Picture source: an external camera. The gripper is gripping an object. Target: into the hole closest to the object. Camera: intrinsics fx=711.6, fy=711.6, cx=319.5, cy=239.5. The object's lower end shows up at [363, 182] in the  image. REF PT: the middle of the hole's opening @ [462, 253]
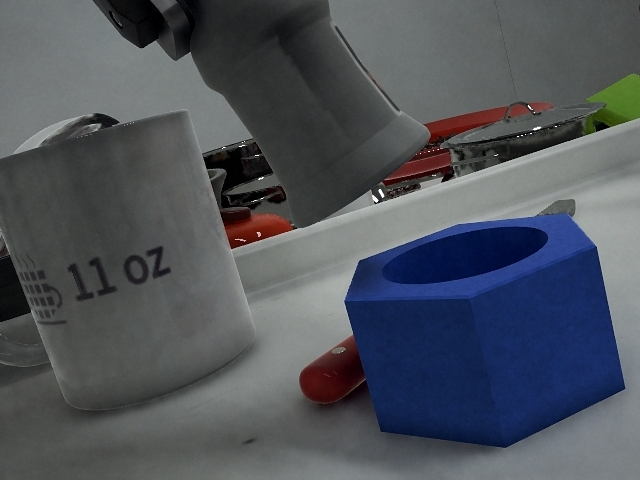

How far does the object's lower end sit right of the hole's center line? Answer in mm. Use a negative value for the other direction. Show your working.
Leading end at [363, 182], hole at [462, 253]
Gap along the axis ≈ 24.9 mm
Pushed straight in, it lands at [386, 267]
Its miss has a component of 77.2 px left
Scale that way ≈ 3.68 px/mm
Offset = 77.2 / 3.68 = 21.0 mm
Answer: -21.0
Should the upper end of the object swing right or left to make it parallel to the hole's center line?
Right
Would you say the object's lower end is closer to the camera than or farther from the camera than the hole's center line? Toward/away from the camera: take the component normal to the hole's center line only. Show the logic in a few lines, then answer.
Leading end at [363, 182], hole at [462, 253]
Gap along the axis ≈ 24.9 mm
Pushed straight in, it lands at [386, 267]
Its miss has a component of 4.3 px farther from the camera
Scale that way ≈ 0.96 px/mm
Offset = 4.3 / 0.96 = 4.5 mm
Answer: Farther
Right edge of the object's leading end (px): [432, 135]
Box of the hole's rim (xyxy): [381, 226, 547, 284]
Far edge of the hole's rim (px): [453, 235]
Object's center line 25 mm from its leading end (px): [310, 105]
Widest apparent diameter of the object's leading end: 164 px
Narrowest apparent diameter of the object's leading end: 19 px
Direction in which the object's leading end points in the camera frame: [0.58, 0.80, 0.15]
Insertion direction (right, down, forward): [0.27, 0.94, 0.20]
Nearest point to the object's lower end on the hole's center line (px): [440, 164]
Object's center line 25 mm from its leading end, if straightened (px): [339, 91]
